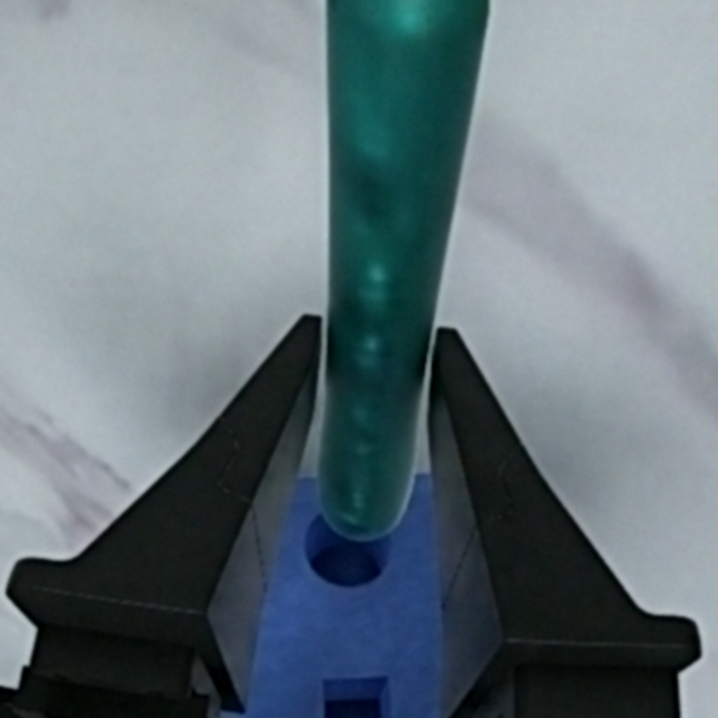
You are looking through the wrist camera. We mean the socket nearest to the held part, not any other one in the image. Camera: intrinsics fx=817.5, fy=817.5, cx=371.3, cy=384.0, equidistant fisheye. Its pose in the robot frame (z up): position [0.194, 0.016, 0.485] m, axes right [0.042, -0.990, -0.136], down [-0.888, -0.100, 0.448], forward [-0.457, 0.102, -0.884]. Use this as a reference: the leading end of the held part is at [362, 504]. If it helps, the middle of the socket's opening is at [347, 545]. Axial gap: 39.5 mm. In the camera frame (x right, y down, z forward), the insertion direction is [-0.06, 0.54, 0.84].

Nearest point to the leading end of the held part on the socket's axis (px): [353, 492]
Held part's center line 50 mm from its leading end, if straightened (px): [374, 408]
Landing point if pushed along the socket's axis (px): [355, 556]

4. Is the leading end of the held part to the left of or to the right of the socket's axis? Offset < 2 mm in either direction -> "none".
Right

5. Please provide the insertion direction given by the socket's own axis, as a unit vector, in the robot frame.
[-0.86, 0.10, -0.50]

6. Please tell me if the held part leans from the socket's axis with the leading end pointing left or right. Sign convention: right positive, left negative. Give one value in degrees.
1

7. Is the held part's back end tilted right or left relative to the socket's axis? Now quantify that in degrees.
Left, 1°

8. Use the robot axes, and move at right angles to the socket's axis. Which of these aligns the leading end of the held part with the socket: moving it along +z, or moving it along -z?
-z

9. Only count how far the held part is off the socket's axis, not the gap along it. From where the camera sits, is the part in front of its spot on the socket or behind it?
in front

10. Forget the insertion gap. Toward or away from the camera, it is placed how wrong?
Too much toward the camera

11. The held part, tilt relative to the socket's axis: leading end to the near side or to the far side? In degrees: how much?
0°
